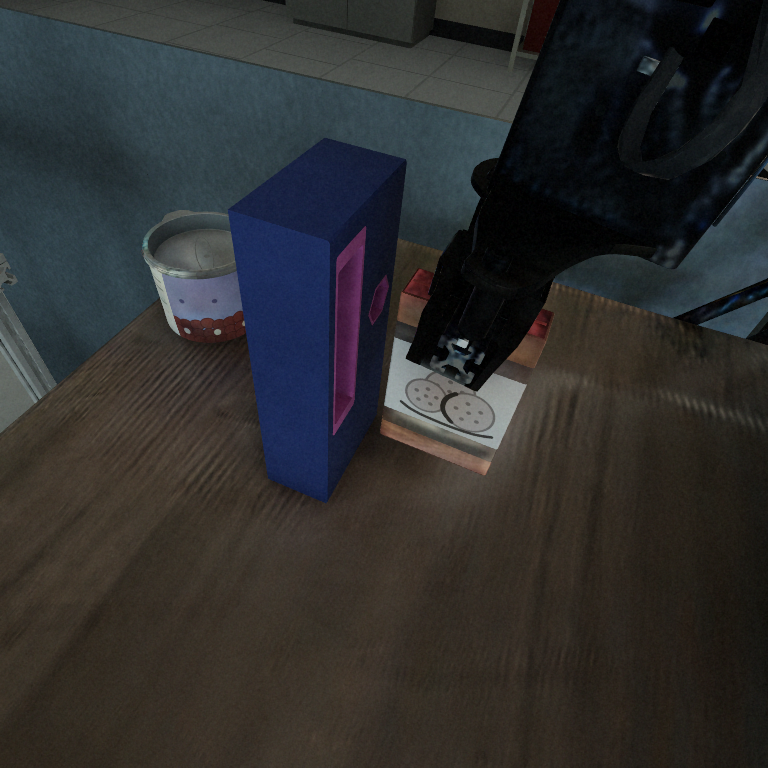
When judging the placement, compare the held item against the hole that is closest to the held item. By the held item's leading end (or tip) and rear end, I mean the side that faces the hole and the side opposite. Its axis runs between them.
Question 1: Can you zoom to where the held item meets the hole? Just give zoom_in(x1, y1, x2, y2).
zoom_in(270, 190, 580, 500)
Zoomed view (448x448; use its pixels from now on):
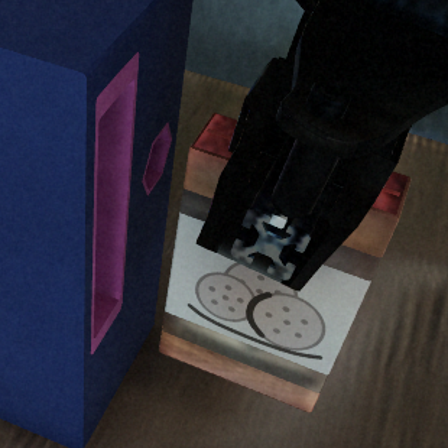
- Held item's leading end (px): (182, 247)
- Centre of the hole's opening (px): (111, 224)
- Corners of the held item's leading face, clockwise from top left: (213, 110), (177, 317), (157, 354), (188, 146)
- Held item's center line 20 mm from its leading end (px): (254, 273)
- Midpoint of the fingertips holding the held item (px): (270, 229)
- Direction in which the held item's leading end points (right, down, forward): [-0.92, -0.35, 0.20]
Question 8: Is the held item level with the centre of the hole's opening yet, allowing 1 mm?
No
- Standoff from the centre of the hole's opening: 21 mm
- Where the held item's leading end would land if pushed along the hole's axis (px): (110, 221)
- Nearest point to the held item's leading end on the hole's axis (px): (183, 249)
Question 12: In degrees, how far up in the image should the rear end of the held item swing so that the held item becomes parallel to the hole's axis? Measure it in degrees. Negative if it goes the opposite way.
1
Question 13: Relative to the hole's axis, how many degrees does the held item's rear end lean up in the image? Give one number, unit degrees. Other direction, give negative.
-1
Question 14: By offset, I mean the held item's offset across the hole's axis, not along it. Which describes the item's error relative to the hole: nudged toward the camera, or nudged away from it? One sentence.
It's nudged toward the camera.
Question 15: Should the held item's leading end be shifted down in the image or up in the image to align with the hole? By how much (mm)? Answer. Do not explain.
1 mm down
